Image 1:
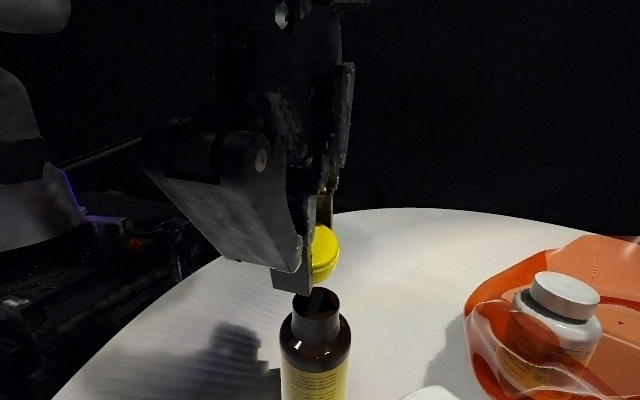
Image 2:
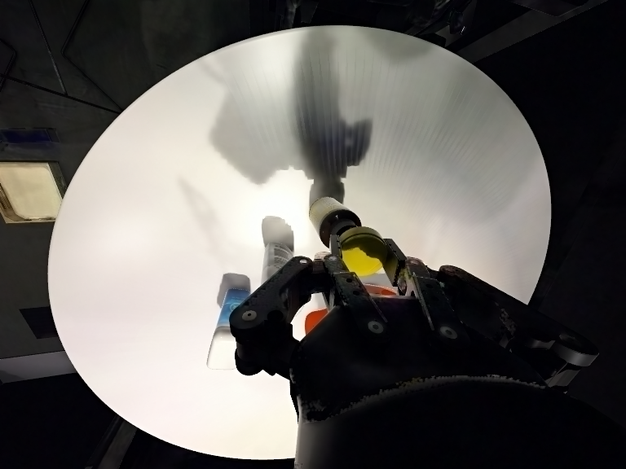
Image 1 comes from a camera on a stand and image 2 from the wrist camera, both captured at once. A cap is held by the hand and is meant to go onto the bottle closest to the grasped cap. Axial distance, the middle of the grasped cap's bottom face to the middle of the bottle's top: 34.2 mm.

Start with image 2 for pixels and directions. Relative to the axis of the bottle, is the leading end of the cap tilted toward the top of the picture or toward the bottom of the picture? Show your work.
Leading end at (359, 247)
10 mm back along its center line: (361, 254)
If it were straight, that would be at (364, 252)
The difference has a component of 1.9 px toward the bottom of the picture
At about 1.13 px/mm, that's 1.9 / 1.13 = 1.7 mm
Its rear end leans asin(1.7 / 10) = 10° that way, so its leading end points toward the top of the picture
Answer: Up

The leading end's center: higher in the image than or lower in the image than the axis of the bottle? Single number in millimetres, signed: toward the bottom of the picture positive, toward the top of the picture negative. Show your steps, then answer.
Leading end at (359, 247), bottle at (348, 239)
Gap along the axis ≈ 34.2 mm
Pushed straight on, it lands at (346, 232)
Its miss has a component of 7.1 px toward the top of the picture
Scale that way ≈ 0.93 px/mm
Offset = 7.1 / 0.93 = 7.6 mm
Answer: -7.6

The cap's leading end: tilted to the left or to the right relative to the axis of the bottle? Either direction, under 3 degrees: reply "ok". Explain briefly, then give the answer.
Leading end at (359, 247)
10 mm back along its center line: (361, 254)
If it were straight, that would be at (364, 252)
The difference has a component of 2.6 px to the left
At about 1.19 px/mm, that's 2.6 / 1.19 = 2.2 mm
Its rear end leans asin(2.2 / 10) = 13° that way, so its leading end points to the right
Answer: Right
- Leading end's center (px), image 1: (303, 258)
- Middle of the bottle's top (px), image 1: (316, 301)
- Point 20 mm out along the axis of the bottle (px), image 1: (316, 276)
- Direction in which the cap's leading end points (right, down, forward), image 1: [-0.13, 0.81, 0.57]
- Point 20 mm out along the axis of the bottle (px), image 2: (356, 248)
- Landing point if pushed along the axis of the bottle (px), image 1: (303, 303)
